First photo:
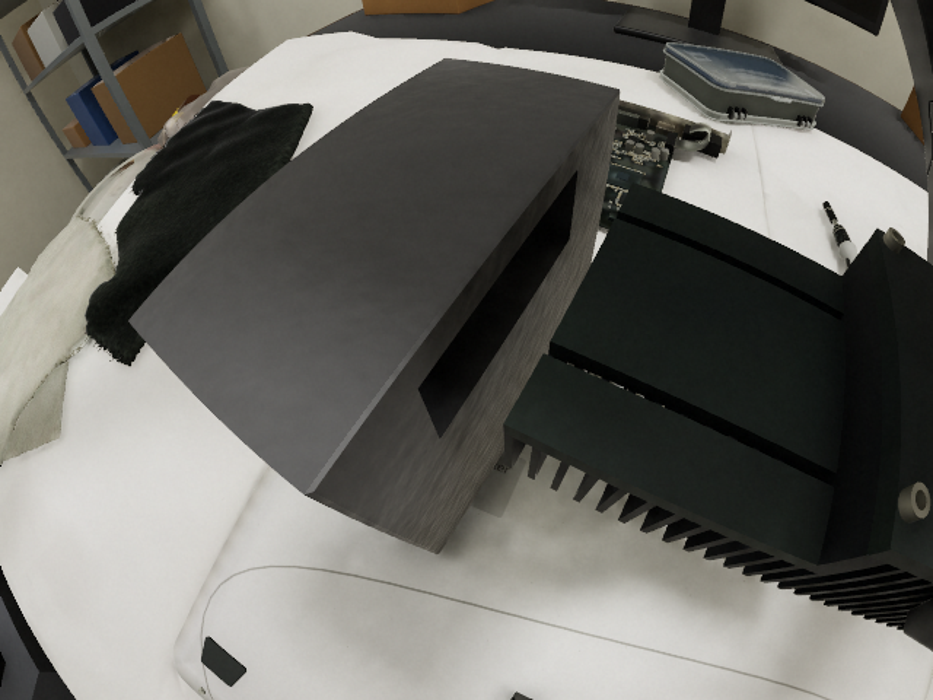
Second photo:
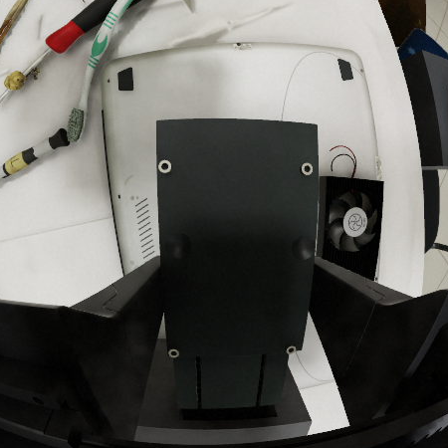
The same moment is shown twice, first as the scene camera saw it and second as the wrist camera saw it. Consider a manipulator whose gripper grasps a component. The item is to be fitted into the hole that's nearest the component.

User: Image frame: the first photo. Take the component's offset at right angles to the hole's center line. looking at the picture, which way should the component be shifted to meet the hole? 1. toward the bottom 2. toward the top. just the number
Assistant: 1
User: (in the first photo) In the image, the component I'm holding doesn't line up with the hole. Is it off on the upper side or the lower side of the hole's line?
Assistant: upper
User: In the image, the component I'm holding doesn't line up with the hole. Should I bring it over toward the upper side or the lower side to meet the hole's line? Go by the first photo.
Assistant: lower
